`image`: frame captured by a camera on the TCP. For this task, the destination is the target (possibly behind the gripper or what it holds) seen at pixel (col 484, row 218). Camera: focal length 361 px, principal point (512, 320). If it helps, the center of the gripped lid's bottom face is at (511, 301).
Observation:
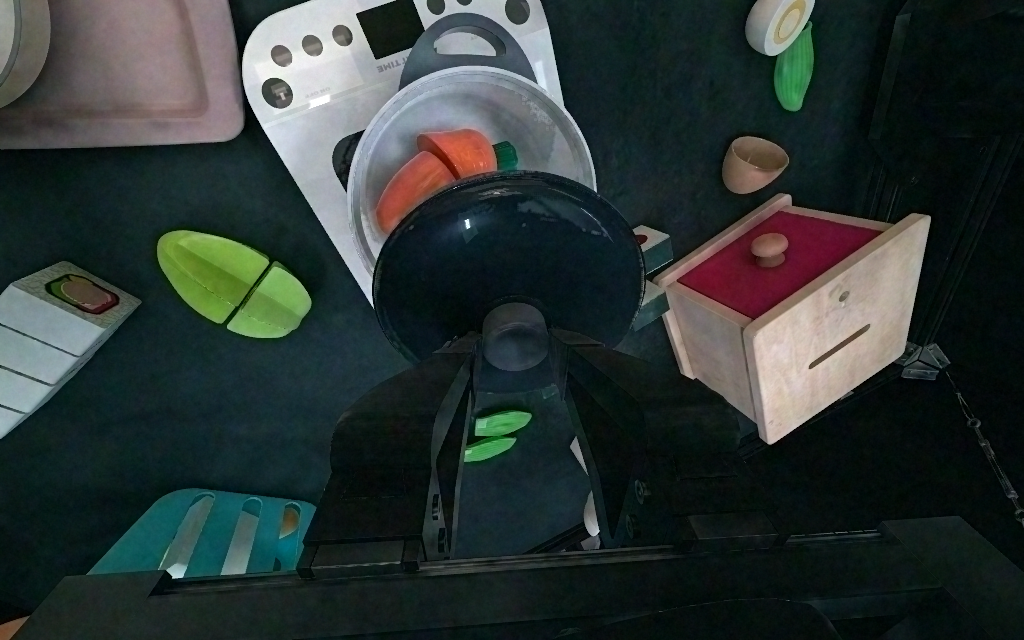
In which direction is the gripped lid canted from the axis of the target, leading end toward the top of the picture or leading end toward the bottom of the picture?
Up

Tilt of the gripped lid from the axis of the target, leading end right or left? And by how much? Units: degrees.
Right, 13°

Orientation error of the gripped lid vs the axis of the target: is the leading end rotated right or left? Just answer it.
Right

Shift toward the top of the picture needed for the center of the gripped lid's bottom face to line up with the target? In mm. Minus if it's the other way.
+31.1

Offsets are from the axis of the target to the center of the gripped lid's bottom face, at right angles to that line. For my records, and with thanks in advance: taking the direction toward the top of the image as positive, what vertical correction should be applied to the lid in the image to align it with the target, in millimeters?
+31.1 mm

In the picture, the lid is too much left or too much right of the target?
Too much right

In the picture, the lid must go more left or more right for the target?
More left
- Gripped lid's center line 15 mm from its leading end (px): (513, 324)
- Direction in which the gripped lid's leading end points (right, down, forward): [-0.08, -0.66, 0.75]
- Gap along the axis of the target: 26.3 mm
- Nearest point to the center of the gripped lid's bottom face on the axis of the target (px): (501, 232)
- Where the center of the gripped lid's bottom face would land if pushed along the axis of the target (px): (494, 280)
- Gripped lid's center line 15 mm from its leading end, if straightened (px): (522, 316)
